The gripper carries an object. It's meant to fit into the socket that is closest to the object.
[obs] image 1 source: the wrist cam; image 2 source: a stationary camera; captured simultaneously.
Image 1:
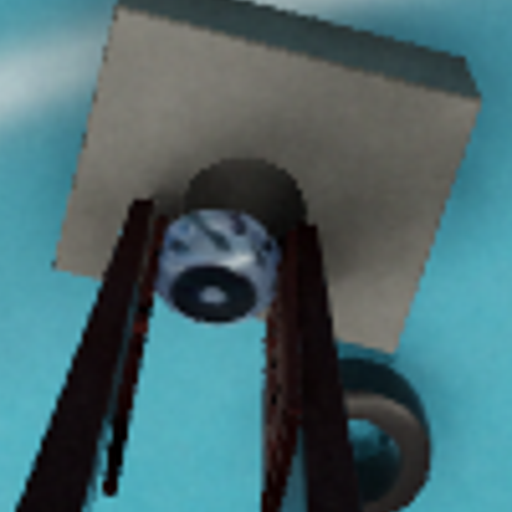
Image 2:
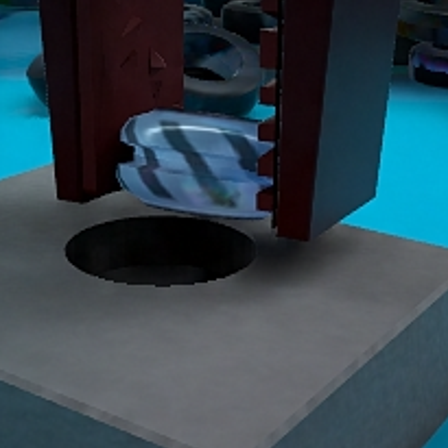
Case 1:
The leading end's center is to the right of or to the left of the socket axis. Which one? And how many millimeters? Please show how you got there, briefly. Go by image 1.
Leading end at (220, 241), socket at (244, 213)
Gap along the axis ≈ 4.3 mm
Pushed straight in, it lands at (222, 228)
Its miss has a component of 19.9 px left
Scale that way ≈ 5.19 px/mm
Offset = 19.9 / 5.19 = 3.8 mm
=> 3.8 mm left

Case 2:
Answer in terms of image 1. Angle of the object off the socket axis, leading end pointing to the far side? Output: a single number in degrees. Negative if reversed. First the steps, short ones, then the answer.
If it were straight, the object would be seen about 34° from end-on
It's seen about 50° from end-on
Its tail end leans 50 - 34 = 16° to the far side, so its leading end points to the near side
=> -16

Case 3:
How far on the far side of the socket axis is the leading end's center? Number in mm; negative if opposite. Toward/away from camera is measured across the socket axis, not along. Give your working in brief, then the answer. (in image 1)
Image 1: leading end at (220, 241), socket at (244, 213)
Image 2: leading end at (203, 211), socket at (161, 247)
Let g be the gap along the axis, d the offset away from image 1's camera, and s the offset to the right in image 1
s ≈ -3.8 mm
In image 1 it looks 5.5 mm out along the axis: 0.53 g + 0.85 d + 0.02 s = 5.5
In image 2 it looks 4.5 mm out along the axis: 0.93 g + 0.32 d + 0.18 s = 4.5
Solving: g = 4.2 mm, d = 3.9 mm
=> 3.9
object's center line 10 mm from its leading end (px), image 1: (214, 286)
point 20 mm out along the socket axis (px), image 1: (236, 278)
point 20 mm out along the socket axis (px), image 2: (161, 89)
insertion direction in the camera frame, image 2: [-0.03, 0.93, 0.36]
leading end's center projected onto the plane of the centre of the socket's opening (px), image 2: (202, 243)
